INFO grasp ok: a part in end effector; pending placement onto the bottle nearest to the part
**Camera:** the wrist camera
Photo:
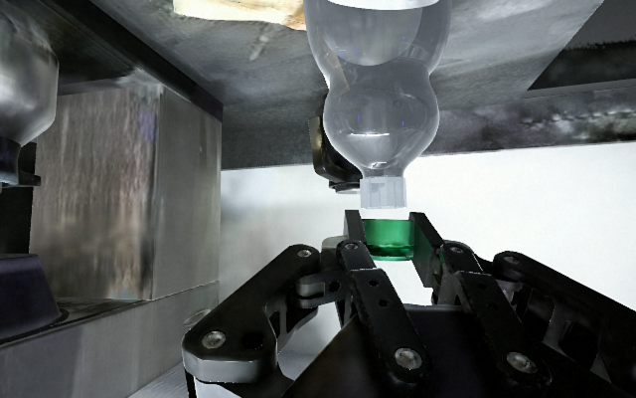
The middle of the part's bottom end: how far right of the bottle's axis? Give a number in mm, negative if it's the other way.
0.1

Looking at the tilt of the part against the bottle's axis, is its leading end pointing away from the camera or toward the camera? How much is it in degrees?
0 degrees
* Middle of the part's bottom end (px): [384, 219]
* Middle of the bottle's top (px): [383, 208]
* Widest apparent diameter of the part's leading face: 60 px
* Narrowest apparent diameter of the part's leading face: 1 px
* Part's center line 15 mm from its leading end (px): [384, 248]
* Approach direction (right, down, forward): [-0.01, -1.00, 0.10]
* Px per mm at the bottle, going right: 1.9
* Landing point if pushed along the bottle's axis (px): [383, 207]
